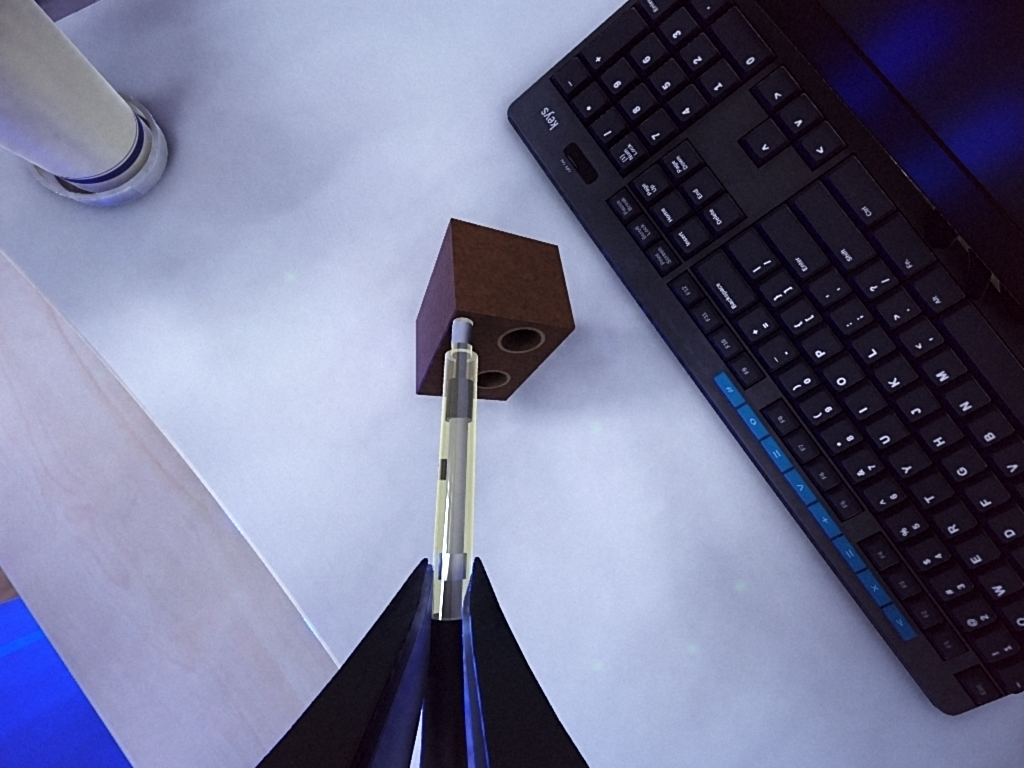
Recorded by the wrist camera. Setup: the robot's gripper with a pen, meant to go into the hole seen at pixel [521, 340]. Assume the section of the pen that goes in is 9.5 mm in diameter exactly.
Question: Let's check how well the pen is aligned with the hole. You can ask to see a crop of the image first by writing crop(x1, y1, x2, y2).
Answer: crop(320, 190, 590, 460)
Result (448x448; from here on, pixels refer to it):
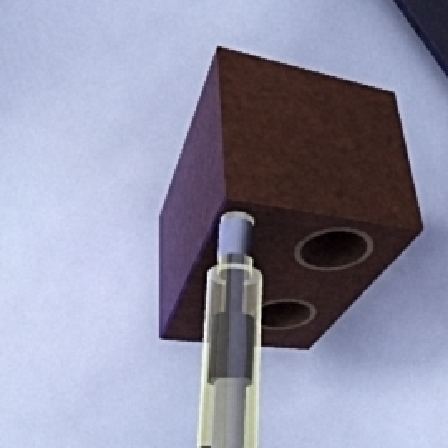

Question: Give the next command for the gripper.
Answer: Tilt the pen's rear end 6° to the right and 4° toward the viewer, pivoting on its leading end. Shift the pen 18.3 mm to the right and 17.3 mm away from the viewer. Then guide it straight in.

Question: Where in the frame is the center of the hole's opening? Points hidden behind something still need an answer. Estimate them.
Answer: [333, 250]

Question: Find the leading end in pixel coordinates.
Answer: [237, 219]

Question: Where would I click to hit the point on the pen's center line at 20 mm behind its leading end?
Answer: [232, 320]

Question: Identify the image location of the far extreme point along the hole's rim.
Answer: [333, 267]

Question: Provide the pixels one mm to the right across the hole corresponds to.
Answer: 4.7

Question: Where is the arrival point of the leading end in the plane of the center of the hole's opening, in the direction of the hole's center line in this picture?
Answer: [236, 211]

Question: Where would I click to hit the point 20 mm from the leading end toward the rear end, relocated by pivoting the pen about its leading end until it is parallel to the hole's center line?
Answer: [243, 316]
